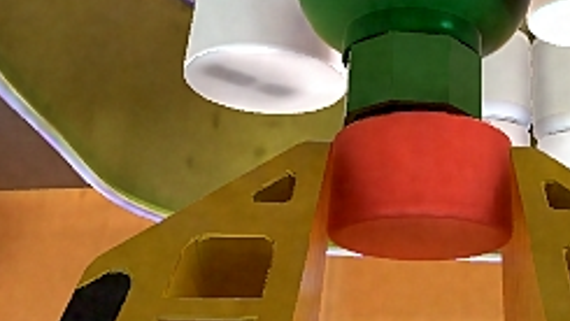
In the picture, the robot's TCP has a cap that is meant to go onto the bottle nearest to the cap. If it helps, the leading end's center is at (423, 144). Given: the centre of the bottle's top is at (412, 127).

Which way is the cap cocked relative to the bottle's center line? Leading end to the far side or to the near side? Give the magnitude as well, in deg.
0.1° to the far side
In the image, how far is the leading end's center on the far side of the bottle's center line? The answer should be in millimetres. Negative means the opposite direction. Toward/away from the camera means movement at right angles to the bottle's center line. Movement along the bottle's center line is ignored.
0.1
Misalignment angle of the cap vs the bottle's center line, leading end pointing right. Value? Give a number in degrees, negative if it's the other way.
-0.2
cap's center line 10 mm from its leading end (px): (421, 208)
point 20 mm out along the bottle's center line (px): (406, 259)
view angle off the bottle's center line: 69.0°
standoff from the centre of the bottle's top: 2.6 mm
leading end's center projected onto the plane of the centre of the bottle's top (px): (423, 127)
